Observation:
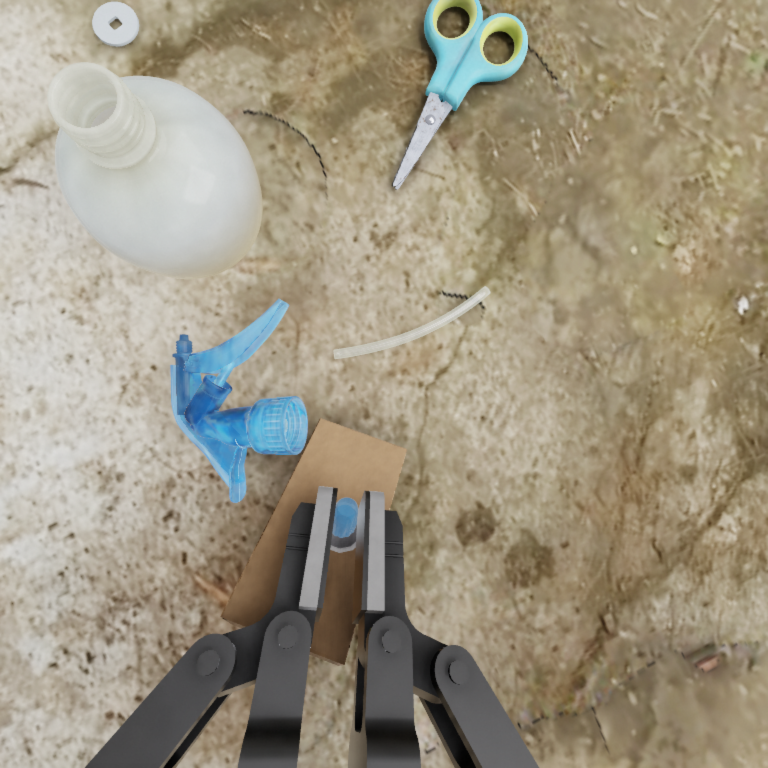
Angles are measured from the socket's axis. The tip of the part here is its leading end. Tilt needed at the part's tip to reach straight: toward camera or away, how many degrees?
Away, 5°
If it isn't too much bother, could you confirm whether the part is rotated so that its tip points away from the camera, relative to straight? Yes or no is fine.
No
